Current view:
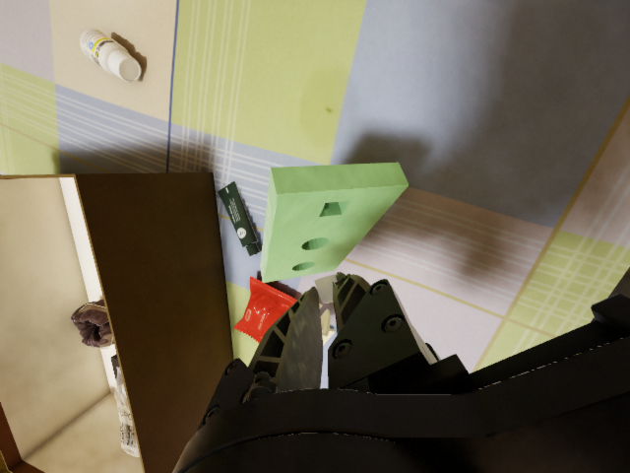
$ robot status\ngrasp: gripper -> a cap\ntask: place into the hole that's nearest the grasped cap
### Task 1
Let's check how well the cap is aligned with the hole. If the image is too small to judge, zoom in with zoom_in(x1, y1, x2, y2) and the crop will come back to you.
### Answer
zoom_in(270, 210, 370, 310)
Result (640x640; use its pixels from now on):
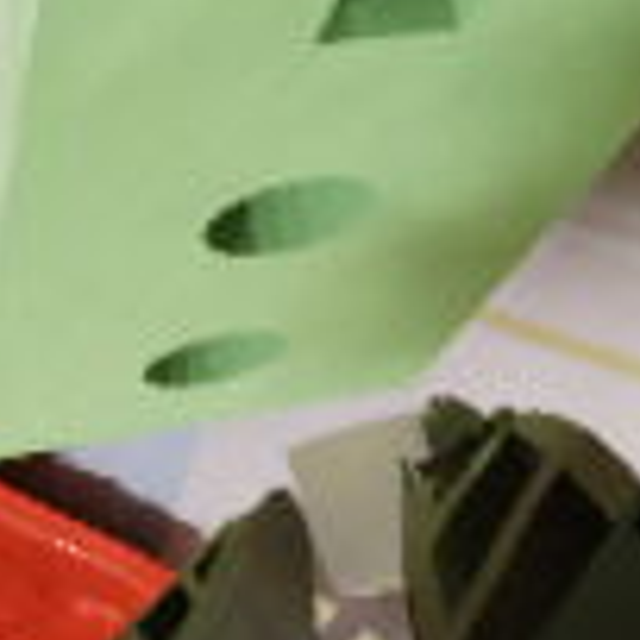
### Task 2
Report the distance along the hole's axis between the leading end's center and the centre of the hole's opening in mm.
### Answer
21.4 mm
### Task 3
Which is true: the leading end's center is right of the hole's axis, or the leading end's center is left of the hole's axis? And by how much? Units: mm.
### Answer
right, 1.5 mm
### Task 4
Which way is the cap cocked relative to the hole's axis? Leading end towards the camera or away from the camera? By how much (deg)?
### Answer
towards, 7.8°
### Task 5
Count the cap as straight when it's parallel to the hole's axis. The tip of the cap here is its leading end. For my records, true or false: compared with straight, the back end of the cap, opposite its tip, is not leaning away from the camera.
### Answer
False
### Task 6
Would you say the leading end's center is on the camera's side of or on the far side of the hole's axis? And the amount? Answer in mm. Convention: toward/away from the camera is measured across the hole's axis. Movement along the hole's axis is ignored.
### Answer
far side, 1.6 mm
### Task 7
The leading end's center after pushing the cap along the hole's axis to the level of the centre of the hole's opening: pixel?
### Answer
(308, 219)
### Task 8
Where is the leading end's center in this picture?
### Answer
(365, 431)
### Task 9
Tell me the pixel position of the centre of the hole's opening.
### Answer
(292, 217)
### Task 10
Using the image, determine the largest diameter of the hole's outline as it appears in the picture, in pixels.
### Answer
183 px
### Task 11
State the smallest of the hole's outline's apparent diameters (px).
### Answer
67 px
